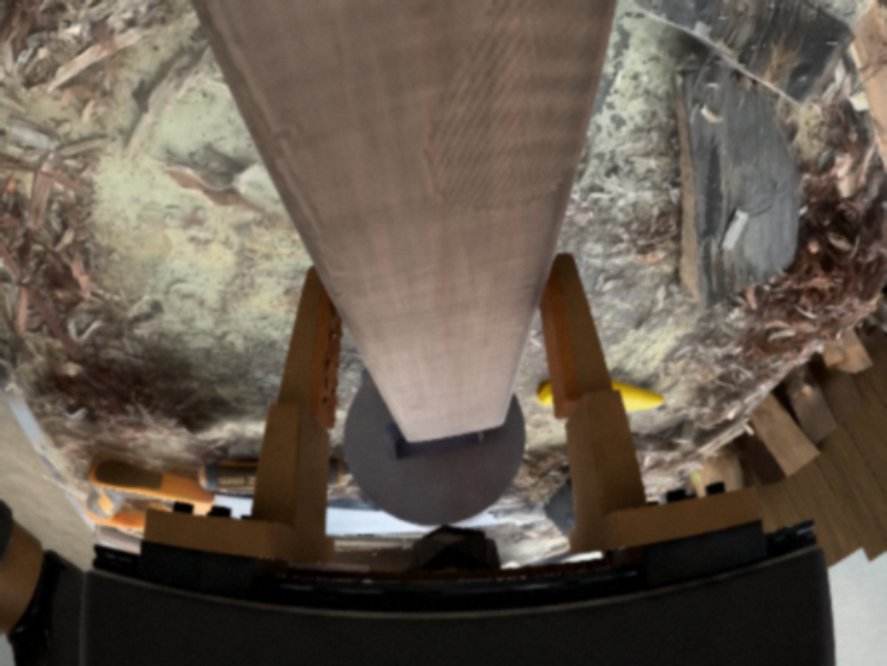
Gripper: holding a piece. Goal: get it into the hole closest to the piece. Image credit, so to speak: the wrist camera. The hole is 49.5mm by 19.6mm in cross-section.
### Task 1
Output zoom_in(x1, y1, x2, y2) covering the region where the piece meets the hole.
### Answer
zoom_in(270, 160, 630, 520)
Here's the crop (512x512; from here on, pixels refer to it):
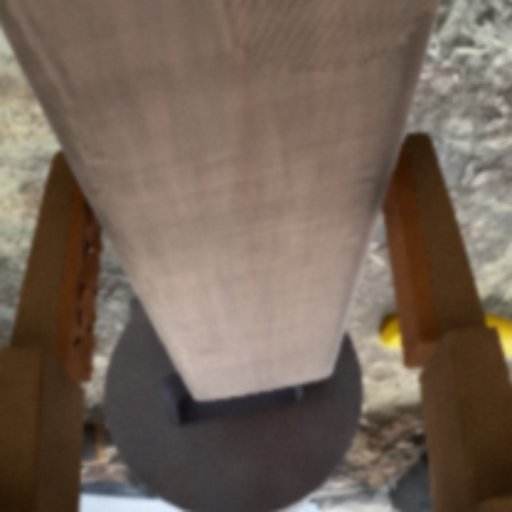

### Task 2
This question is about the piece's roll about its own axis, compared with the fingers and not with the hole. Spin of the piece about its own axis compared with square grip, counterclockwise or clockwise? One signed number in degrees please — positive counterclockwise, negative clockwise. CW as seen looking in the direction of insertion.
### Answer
8.3

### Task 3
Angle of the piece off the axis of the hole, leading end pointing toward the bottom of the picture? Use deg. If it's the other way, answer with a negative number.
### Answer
-0.9

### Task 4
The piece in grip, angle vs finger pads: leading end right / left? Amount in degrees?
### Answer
right, 0.3°

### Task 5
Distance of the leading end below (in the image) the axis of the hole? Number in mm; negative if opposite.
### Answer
-4

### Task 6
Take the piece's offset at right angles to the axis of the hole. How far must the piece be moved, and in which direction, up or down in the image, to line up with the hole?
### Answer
4 mm down

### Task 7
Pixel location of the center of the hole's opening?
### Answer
(231, 388)

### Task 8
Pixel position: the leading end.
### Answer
(260, 371)

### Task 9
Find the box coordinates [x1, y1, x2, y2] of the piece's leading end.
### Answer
[201, 340, 320, 401]

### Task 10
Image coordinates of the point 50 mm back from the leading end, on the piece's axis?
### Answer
(255, 325)

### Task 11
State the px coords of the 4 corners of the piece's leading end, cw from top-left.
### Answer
(201, 360), (311, 340), (320, 380), (208, 401)

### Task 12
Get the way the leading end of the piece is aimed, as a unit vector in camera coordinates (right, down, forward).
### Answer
[0.05, 0.43, 0.90]

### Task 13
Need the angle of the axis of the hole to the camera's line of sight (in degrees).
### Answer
14.5°

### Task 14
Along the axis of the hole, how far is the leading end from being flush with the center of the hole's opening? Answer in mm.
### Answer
Unclear from nearly end-on: about 2 to 27 mm. A side view would help.

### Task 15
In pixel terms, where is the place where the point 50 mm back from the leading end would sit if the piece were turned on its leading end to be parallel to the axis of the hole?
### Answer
(254, 322)

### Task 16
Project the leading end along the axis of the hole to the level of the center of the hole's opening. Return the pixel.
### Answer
(261, 378)
